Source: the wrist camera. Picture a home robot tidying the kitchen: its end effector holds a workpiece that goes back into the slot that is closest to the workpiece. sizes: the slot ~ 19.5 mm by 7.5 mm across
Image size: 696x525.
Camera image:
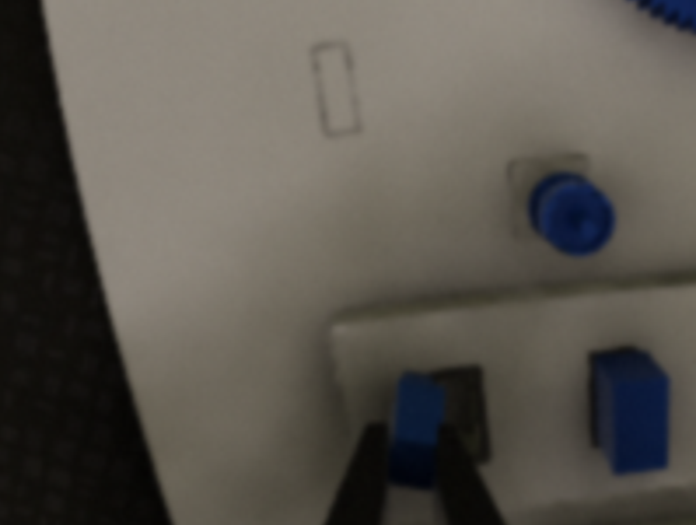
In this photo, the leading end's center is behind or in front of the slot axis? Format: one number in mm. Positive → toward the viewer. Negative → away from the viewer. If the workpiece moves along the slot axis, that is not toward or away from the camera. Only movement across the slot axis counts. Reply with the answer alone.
+4

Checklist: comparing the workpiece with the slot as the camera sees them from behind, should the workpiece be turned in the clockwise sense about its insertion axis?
No

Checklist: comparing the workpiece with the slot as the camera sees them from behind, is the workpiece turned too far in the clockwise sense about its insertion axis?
Yes

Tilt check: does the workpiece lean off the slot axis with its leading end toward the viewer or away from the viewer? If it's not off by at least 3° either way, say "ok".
ok

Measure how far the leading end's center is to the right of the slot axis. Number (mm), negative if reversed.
-11

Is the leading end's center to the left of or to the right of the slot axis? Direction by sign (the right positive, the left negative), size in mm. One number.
-11

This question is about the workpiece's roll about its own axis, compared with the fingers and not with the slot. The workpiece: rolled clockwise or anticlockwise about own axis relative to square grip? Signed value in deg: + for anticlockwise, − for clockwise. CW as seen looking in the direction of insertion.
-12

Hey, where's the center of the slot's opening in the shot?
(459, 418)

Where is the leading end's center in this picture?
(409, 411)

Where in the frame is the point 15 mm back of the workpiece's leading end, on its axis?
(411, 440)

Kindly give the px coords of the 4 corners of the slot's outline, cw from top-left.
(437, 380), (472, 375), (480, 455), (447, 459)

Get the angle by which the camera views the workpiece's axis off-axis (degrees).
23°

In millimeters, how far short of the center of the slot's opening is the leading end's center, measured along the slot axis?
2 mm

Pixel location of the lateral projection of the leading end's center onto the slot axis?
(460, 421)

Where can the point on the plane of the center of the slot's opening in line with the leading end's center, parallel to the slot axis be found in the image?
(409, 408)
